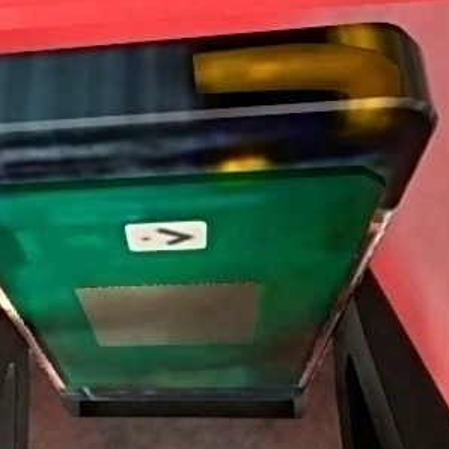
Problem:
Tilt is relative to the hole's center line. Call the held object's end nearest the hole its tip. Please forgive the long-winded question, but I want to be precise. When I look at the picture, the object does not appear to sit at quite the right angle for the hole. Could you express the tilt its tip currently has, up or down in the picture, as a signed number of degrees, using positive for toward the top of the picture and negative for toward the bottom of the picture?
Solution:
-3°
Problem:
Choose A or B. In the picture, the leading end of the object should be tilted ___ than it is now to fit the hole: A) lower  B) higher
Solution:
B
